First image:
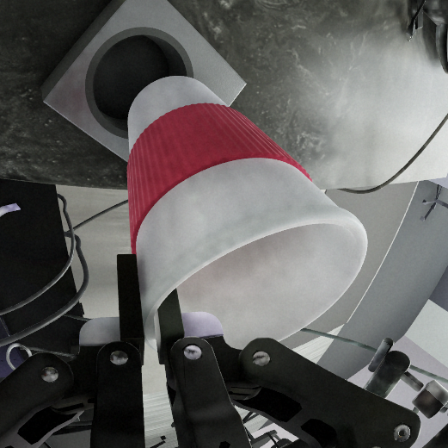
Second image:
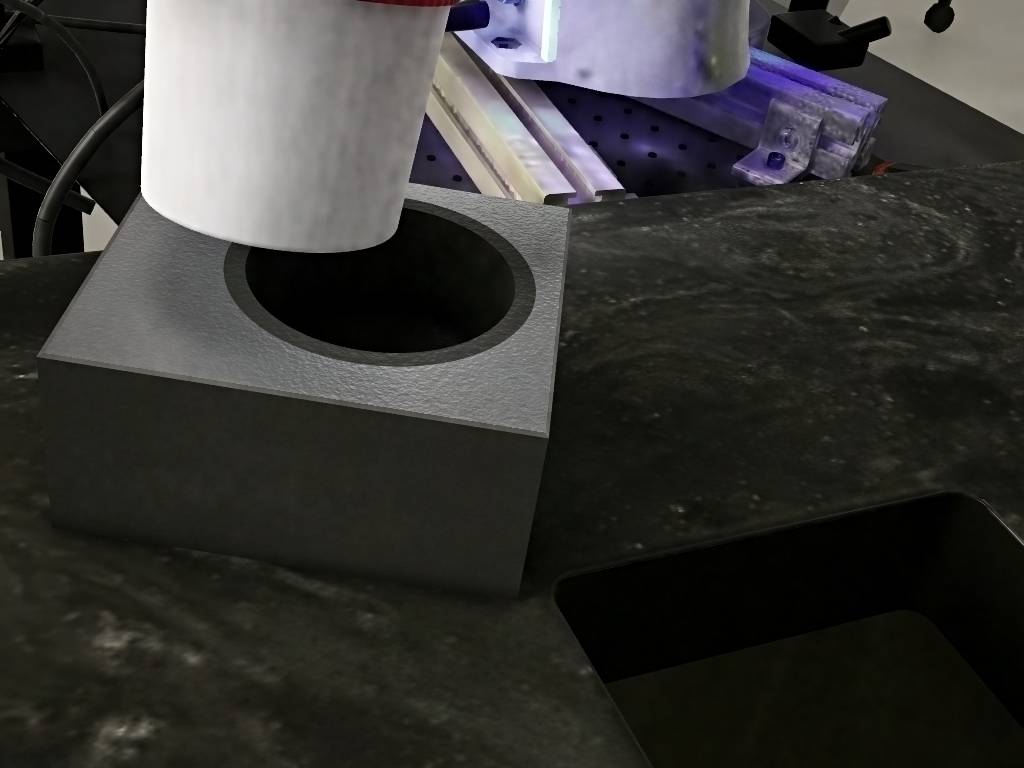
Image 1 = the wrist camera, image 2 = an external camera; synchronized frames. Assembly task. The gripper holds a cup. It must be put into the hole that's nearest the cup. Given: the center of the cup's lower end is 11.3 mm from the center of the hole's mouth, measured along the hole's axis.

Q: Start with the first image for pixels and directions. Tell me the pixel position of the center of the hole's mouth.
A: (142, 85)
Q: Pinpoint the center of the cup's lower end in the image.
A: (173, 119)
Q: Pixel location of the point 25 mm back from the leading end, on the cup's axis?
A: (181, 135)
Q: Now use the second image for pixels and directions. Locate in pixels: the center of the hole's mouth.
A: (382, 273)
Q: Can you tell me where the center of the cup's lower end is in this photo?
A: (271, 209)
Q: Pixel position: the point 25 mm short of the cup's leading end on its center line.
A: (283, 118)
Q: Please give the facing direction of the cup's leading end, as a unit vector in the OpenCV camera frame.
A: [-0.20, 0.90, 0.39]
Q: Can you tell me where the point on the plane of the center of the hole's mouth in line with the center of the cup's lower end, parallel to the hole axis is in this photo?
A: (270, 245)
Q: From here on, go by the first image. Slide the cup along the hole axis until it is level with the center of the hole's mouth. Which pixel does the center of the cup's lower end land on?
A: (167, 115)
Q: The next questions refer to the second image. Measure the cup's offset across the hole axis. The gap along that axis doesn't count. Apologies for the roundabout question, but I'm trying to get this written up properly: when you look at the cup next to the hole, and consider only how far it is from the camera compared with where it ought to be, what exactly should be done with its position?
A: Move it closer to the camera
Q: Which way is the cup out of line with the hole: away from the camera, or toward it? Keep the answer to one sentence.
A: It is out of line away from the camera.
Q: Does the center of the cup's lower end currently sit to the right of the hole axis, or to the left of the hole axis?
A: left
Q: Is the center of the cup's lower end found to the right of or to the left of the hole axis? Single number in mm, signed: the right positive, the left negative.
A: -30.6
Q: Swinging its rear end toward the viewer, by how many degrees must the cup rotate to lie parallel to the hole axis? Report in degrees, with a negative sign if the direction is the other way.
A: 13
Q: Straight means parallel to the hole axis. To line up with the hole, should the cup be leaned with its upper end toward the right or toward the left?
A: Its upper end should be leaned toward the left.
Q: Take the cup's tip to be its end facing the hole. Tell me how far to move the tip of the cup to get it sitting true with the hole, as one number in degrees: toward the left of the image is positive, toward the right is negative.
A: -5°
